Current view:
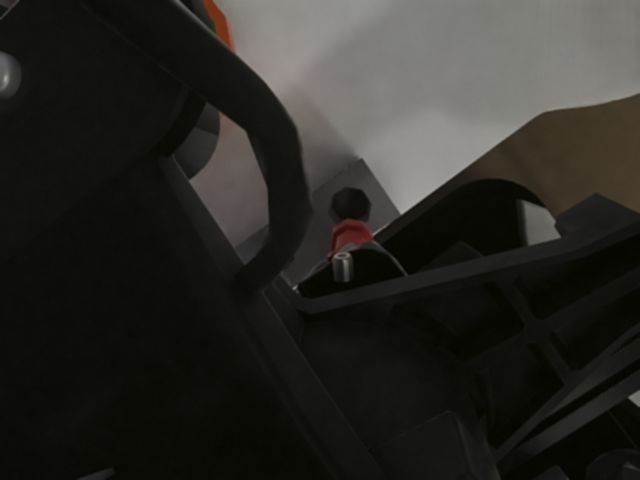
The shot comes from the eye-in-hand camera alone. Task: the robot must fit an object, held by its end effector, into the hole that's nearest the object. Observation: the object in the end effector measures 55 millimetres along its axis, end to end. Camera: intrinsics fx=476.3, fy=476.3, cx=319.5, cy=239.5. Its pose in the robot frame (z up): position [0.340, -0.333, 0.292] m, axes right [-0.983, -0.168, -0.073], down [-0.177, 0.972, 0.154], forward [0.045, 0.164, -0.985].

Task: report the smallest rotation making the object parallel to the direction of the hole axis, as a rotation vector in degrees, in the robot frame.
[11, 1, 0]

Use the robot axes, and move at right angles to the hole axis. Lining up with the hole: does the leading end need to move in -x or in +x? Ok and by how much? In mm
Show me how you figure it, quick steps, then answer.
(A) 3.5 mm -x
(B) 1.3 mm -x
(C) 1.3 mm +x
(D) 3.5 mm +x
Move right ≈ -1.4 mm, along [-0.99, -0.17, 0.00]
Move down in the image ≈ -12.2 mm, along [-0.17, 0.99, 0.00]
x: -1.4 × -0.99 + -12.2 × -0.17 = 3.5 mm
So: D

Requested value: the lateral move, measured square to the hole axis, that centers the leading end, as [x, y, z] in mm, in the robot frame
[3.4, -11.8, 0.0]

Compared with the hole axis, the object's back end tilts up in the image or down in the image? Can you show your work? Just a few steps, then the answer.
Leading end at (351, 237)
10 mm back along its center line: (351, 245)
If it were straight, that would be at (351, 241)
The difference has a component of 4.0 px down in the image
At about 2.14 px/mm, that's 4.0 / 2.14 = 1.9 mm
Its back end leans asin(1.9 / 10) = 11° that way, so its leading end points up in the image
So: Down

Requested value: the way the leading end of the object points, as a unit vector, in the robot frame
[0.01, -0.19, -0.98]

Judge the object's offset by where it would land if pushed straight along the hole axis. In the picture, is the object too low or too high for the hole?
It's too low in the picture.

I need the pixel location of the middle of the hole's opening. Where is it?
(349, 208)

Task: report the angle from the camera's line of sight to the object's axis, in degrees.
19

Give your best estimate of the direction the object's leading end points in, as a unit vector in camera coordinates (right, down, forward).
[0.09, -0.33, 0.94]

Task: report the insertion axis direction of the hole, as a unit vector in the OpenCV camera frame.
[0.07, -0.15, 0.99]

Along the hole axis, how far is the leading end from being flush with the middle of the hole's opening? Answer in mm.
Can't tell exactly when looking along the axis: probably 0 to 24 mm. A side view would help.

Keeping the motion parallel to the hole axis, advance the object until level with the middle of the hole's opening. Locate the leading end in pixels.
(352, 232)

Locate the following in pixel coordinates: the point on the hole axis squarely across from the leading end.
(349, 212)

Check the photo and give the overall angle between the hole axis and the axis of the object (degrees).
11
